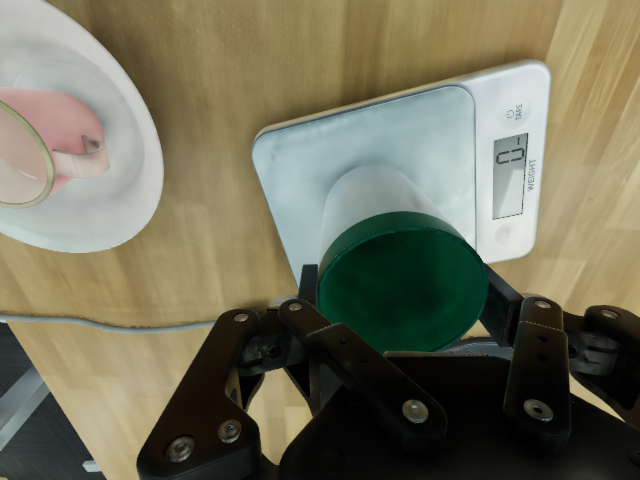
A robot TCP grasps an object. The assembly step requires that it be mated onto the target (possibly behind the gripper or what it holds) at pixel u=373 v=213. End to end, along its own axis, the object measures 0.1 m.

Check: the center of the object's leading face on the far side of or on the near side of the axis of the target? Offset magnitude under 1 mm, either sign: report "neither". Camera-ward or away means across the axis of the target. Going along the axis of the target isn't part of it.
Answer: near side

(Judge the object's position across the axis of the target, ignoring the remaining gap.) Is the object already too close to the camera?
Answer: Yes

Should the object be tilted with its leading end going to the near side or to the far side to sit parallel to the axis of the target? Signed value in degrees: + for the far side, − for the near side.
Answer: -1
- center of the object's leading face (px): [370, 208]
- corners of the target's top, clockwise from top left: [242, 137], [476, 77], [477, 274], [303, 306]
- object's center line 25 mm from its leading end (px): [376, 225]
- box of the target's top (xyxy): [242, 77, 477, 306]
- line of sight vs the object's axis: 26°
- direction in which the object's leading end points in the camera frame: [0.00, -0.49, 0.87]
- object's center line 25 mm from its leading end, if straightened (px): [375, 225]
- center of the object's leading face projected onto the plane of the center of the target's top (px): [368, 202]
